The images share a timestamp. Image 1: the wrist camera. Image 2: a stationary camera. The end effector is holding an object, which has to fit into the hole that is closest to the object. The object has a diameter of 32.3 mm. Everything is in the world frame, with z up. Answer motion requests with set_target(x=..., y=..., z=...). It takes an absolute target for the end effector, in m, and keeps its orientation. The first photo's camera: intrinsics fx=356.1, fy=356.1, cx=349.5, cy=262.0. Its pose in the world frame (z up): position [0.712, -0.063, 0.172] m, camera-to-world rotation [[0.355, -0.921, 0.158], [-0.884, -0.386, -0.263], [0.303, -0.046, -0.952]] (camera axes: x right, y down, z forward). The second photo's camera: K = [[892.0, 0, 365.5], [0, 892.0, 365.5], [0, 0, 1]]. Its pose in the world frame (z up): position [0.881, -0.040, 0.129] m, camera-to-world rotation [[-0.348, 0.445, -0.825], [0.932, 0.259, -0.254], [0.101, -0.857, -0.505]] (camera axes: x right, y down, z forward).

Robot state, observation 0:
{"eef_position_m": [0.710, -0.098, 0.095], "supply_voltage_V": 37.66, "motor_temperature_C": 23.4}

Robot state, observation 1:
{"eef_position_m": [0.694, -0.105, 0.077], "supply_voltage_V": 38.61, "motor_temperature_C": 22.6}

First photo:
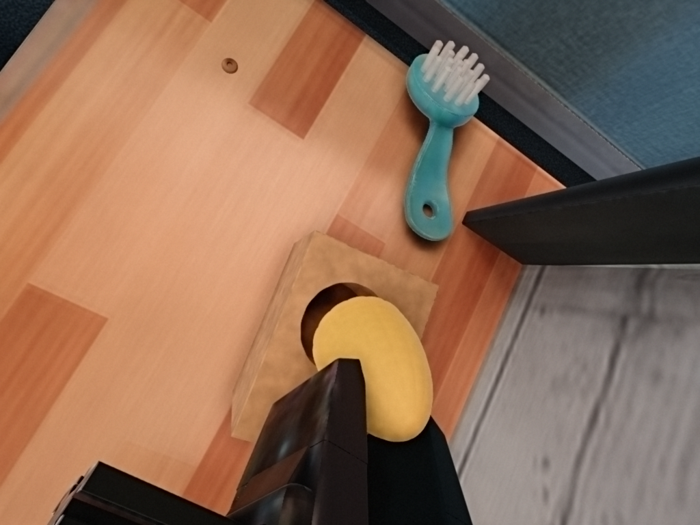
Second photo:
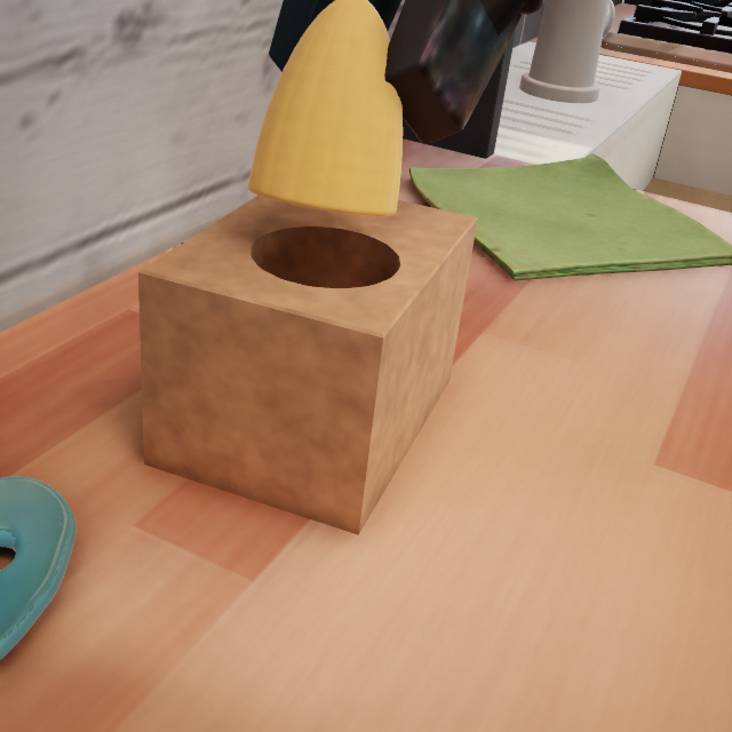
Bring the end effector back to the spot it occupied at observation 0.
set_target(x=0.710, y=-0.098, z=0.095)
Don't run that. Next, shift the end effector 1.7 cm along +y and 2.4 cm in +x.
set_target(x=0.718, y=-0.088, z=0.077)
